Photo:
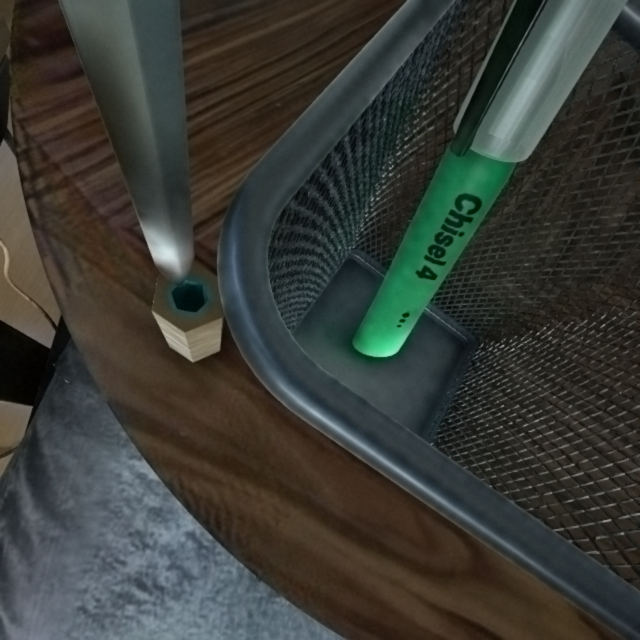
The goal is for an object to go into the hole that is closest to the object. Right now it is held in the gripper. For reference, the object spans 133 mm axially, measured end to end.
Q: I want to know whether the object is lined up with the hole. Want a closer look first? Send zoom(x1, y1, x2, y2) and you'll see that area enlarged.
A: zoom(120, 220, 240, 340)
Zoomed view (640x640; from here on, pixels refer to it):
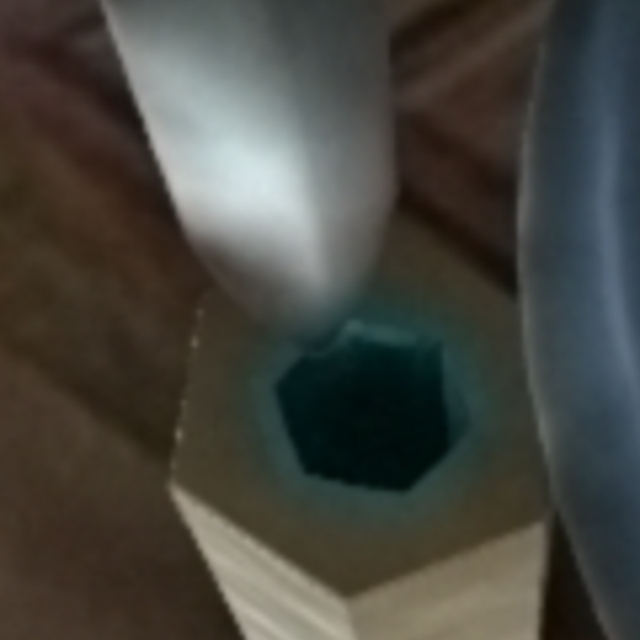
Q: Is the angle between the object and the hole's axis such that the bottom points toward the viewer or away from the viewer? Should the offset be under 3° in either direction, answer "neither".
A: away
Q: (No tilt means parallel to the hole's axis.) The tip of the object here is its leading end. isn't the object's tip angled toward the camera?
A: no
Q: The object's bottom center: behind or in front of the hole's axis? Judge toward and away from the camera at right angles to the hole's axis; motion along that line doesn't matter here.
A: behind
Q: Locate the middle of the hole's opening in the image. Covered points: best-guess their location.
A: (373, 406)
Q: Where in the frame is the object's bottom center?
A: (314, 339)
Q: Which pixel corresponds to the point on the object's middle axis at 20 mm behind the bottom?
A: (284, 200)
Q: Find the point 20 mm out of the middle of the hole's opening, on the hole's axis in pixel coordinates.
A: (345, 241)
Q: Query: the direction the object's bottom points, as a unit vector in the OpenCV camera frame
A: [-0.29, 0.19, 0.94]
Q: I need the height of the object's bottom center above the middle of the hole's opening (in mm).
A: 2.2
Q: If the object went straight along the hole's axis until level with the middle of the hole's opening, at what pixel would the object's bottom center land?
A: (318, 355)
